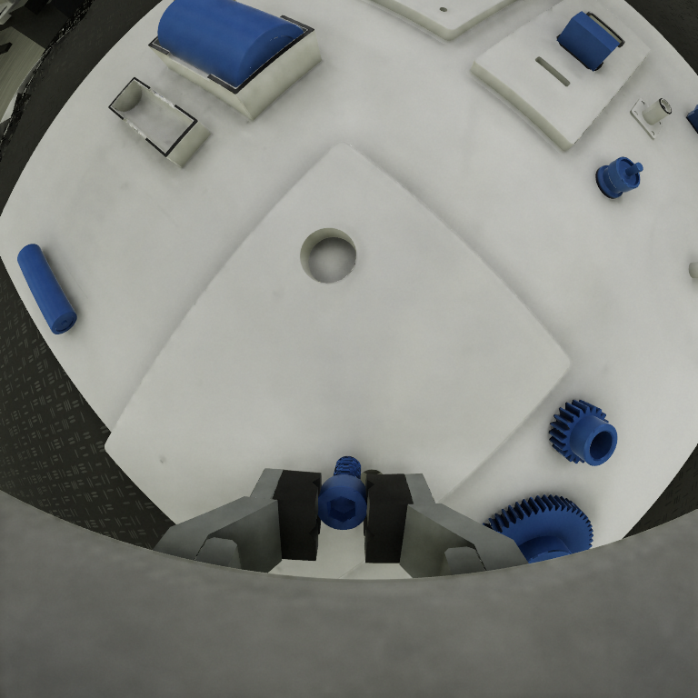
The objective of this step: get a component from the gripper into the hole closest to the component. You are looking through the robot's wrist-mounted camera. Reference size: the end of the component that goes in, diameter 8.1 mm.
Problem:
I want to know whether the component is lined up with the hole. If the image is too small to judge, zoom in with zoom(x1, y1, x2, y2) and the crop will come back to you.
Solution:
zoom(280, 400, 410, 530)
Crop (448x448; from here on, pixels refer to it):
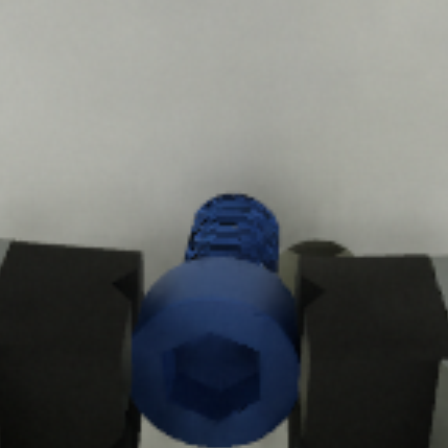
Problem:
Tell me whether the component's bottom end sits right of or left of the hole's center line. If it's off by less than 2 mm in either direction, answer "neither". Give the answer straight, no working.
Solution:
Left
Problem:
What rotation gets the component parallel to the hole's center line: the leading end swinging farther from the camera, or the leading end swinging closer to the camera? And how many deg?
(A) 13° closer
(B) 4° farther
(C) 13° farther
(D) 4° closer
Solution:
D
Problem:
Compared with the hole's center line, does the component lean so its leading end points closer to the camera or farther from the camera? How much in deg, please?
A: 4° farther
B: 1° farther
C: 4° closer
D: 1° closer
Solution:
A
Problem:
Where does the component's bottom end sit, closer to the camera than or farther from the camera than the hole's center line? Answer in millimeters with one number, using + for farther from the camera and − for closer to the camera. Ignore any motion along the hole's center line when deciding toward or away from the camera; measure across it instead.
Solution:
-6
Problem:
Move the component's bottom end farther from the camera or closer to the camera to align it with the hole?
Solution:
Farther
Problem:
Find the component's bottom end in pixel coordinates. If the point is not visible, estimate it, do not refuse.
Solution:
(236,232)
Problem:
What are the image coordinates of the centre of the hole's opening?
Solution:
(316,282)
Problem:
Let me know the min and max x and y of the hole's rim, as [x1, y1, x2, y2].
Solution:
[269, 241, 364, 322]
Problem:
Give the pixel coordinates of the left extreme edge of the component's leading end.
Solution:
(191,228)
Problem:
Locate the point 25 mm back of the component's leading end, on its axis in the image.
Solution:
(215,357)
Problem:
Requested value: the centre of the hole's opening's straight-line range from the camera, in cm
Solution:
11.5 cm
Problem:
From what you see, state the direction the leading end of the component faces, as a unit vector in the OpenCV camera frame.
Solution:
[0.06, -0.04, 1.00]
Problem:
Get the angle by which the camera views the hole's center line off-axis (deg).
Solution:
29°
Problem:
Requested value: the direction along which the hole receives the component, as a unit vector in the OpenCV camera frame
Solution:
[0.07, -0.11, 0.99]
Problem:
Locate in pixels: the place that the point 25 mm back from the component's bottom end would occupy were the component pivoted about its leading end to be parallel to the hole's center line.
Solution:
(211,378)
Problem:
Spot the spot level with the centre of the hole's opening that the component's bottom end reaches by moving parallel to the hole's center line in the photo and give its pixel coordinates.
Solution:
(237,225)
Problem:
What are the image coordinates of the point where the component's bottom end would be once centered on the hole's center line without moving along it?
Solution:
(316,290)
